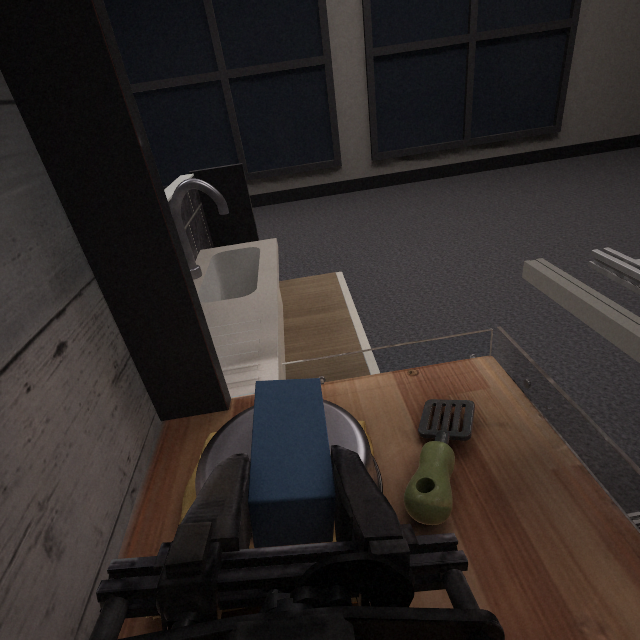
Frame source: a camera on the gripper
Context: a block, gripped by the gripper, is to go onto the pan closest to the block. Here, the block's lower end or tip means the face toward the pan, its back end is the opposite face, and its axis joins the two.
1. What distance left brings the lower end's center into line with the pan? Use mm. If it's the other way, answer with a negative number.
1.6

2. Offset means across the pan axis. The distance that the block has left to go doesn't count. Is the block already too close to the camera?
Yes

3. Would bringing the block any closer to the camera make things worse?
Yes

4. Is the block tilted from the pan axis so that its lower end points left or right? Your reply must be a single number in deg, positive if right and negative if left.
-8

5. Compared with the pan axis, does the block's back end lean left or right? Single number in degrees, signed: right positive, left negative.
8

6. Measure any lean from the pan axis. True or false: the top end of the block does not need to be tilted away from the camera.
False

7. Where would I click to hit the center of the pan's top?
[281, 451]

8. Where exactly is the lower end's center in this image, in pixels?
[291, 475]

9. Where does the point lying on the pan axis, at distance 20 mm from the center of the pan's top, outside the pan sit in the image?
[274, 422]

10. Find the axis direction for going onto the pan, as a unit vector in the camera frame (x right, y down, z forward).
[0.13, 0.85, 0.50]

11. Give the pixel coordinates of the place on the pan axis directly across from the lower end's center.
[277, 434]
